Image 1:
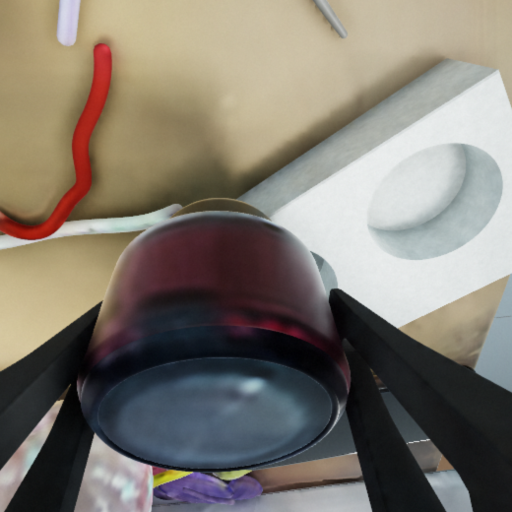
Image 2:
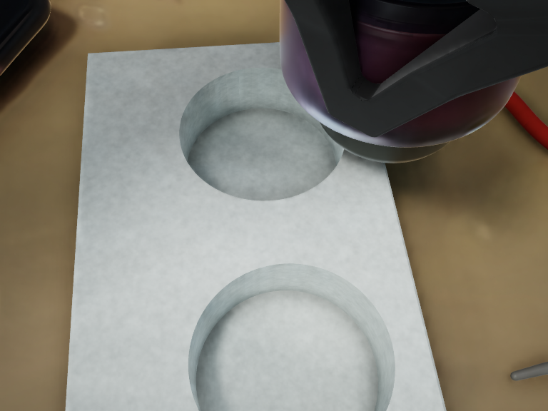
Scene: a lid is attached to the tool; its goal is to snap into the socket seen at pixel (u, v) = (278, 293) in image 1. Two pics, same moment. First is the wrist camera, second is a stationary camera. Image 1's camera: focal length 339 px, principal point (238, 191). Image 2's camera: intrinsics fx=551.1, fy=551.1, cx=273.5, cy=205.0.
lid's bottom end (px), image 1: (220, 243)
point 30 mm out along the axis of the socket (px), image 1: (291, 351)
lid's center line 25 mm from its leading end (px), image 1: (220, 292)
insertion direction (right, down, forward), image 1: [-0.05, -0.47, 0.88]
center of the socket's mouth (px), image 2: (263, 129)
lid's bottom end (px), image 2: (386, 109)
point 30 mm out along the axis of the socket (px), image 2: (264, 66)
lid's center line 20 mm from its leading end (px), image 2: (396, 65)
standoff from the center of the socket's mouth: 3.8 mm
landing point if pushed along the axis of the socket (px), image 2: (384, 116)
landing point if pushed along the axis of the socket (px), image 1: (220, 237)

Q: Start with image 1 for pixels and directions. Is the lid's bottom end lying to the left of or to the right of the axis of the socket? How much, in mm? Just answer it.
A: 22.3 mm left

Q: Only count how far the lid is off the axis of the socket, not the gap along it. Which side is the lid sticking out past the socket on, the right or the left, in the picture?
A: left

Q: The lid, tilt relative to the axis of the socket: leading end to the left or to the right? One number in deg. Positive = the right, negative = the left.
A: 1

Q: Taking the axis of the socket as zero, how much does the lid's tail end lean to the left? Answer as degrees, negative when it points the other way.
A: 1

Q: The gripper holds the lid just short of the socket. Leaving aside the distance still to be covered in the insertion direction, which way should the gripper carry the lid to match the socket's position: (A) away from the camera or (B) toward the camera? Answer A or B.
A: A

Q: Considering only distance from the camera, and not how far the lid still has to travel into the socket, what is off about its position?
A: It is too close to the camera

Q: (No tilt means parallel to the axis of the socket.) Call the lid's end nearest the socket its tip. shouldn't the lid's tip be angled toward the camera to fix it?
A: no

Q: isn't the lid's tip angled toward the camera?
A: yes

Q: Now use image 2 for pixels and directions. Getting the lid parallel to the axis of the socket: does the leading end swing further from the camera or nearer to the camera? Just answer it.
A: further

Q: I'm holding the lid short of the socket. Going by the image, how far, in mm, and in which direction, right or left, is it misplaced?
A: 39.3 mm, right

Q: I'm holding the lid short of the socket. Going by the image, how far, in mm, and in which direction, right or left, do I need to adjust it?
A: 39.3 mm, left
